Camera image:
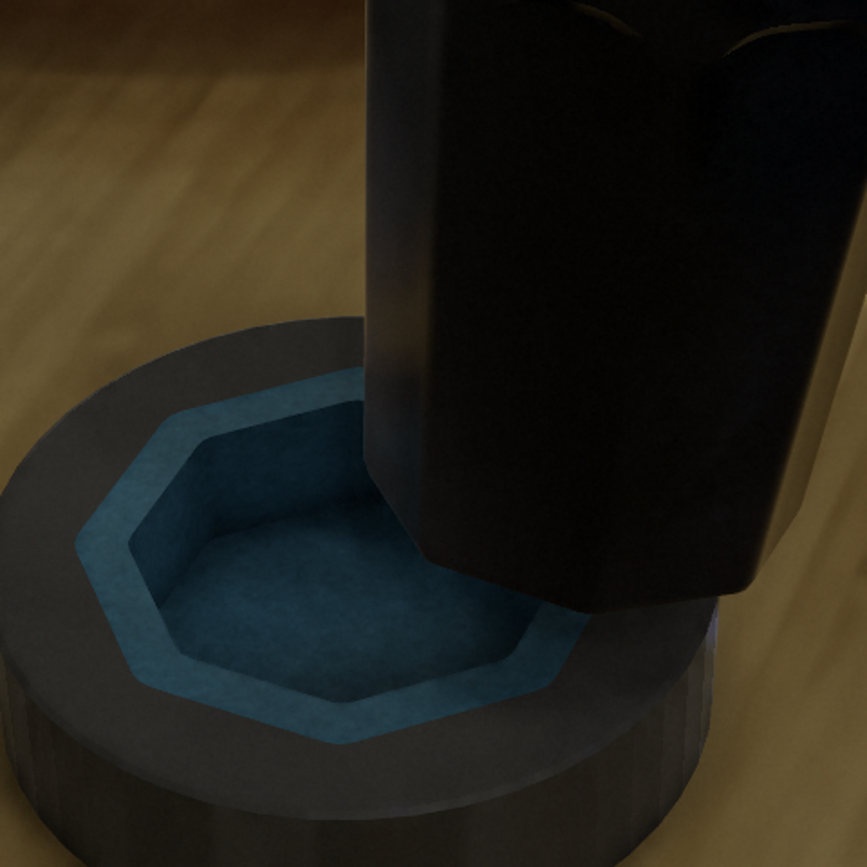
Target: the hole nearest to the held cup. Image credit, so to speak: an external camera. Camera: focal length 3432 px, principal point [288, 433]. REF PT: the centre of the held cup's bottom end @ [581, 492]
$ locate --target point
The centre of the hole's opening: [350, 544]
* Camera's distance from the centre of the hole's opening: 44.2 cm
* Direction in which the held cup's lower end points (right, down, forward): [-0.08, 0.84, 0.54]
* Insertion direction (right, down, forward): [0.04, 0.76, 0.65]
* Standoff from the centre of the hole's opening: 19.8 mm
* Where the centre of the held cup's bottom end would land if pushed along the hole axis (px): [578, 609]
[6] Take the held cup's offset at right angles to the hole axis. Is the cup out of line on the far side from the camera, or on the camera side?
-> On the camera side, 12.3 mm.
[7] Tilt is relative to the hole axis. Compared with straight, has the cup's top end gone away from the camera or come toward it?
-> Away
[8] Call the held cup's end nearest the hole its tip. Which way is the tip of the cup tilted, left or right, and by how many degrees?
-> Left, 6 degrees
